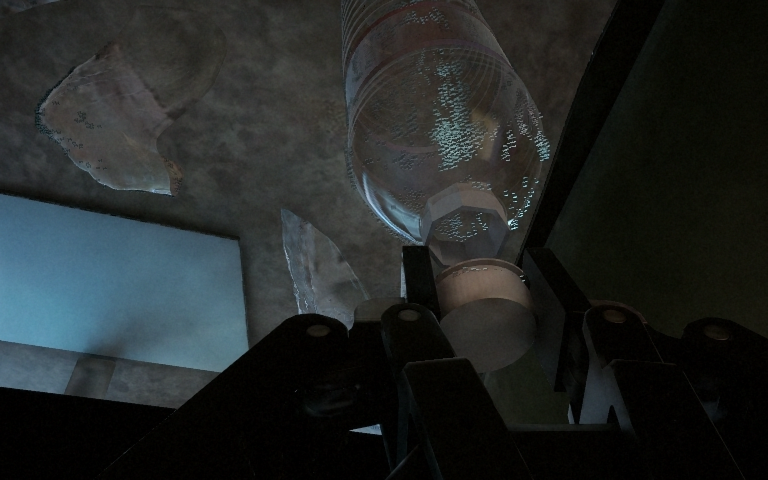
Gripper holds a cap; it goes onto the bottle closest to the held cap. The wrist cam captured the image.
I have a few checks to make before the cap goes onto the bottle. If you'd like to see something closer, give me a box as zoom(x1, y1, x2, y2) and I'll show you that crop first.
zoom(330, 180, 570, 420)
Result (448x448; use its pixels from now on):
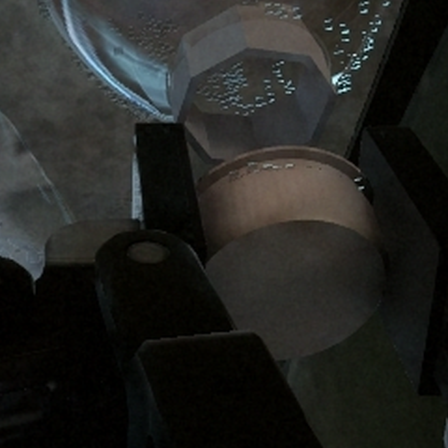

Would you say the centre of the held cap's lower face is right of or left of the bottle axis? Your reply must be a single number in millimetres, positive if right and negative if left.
-2

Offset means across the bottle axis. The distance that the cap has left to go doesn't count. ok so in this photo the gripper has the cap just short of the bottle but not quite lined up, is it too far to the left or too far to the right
too far to the left

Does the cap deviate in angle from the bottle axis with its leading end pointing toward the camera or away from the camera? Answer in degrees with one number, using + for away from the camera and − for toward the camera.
3

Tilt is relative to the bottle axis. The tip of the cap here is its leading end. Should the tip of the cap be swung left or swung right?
It should be swung right.

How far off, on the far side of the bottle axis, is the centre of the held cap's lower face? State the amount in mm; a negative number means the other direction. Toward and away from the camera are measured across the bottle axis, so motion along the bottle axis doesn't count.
7

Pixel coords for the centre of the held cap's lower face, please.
[272, 226]

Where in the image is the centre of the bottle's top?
[255, 112]

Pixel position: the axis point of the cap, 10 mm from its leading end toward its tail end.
[287, 274]

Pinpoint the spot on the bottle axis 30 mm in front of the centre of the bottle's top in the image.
[294, 258]

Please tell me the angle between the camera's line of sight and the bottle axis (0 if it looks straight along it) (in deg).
41°

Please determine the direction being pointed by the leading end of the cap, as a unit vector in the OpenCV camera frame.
[-0.08, -0.59, 0.81]

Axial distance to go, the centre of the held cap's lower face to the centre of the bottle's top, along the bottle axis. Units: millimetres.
17 mm

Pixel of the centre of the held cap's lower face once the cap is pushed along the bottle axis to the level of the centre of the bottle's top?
[253, 149]

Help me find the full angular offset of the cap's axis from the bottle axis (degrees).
4°
